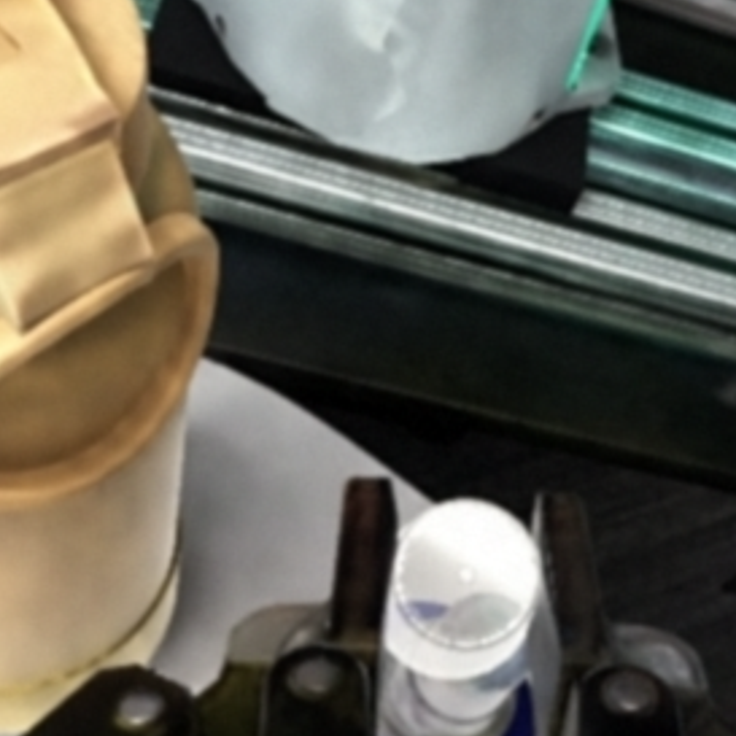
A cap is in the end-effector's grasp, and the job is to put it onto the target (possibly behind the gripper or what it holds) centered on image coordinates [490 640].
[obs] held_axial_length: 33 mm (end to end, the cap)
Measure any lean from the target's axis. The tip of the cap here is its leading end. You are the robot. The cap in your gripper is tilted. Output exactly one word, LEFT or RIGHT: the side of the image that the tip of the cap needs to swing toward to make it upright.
LEFT
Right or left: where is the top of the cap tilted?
left
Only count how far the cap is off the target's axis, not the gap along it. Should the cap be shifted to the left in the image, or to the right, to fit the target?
It should be shifted to the right.
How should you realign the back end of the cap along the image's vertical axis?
Tilt it up
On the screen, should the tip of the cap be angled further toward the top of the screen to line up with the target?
No
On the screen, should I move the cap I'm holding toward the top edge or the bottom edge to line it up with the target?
bottom
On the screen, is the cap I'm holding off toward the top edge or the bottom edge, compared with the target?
top
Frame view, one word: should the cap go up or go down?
down
